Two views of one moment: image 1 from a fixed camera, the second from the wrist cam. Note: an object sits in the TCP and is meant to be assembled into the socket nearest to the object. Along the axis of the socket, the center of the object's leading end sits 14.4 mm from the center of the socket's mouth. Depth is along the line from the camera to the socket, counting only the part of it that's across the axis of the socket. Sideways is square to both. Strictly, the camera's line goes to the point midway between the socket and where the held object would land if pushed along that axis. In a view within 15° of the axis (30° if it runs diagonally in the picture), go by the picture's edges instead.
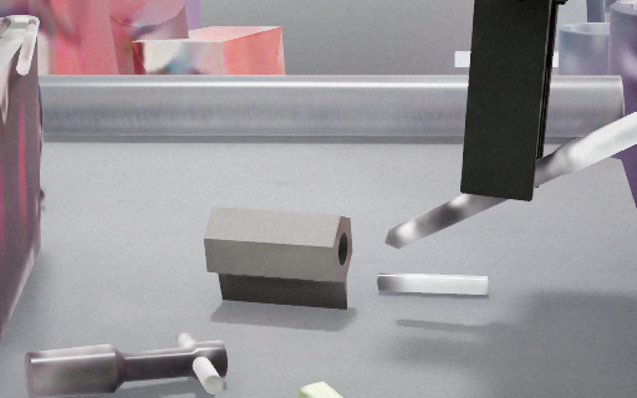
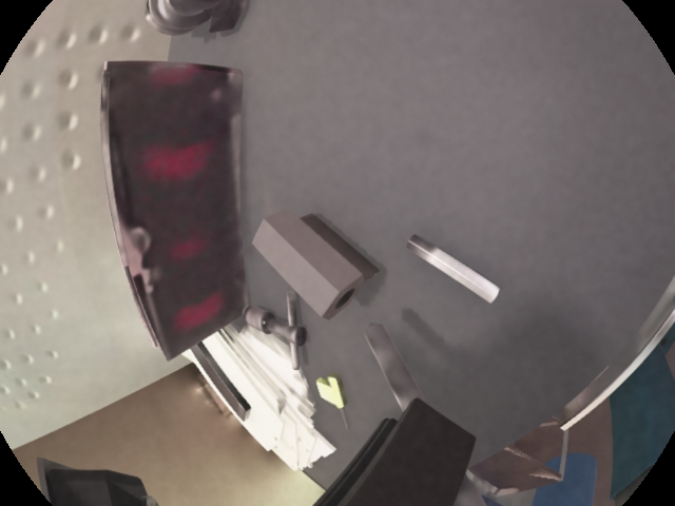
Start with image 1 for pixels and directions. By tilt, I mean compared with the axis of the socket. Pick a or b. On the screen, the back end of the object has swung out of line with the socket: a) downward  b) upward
b
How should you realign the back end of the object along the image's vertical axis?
Tilt it down
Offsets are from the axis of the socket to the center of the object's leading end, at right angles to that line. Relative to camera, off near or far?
Far
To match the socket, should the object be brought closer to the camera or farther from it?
Closer
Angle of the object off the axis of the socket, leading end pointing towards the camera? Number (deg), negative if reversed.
-5
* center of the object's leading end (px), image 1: (385, 242)
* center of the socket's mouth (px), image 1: (343, 249)
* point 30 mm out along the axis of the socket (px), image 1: (428, 254)
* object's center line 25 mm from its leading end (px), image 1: (450, 213)
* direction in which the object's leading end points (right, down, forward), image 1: [-0.86, 0.41, 0.31]
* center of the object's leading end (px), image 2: (370, 323)
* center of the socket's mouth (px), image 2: (344, 298)
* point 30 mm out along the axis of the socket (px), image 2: (400, 350)
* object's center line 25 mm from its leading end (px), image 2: (400, 380)
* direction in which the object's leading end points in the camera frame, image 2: [-0.35, -0.64, 0.69]
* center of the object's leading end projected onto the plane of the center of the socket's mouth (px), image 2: (343, 297)
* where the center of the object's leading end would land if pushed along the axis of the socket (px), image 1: (345, 240)
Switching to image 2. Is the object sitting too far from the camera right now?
No
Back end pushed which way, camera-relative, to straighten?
Away from the camera.
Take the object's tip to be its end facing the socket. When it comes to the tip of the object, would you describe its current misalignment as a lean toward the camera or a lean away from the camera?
Away
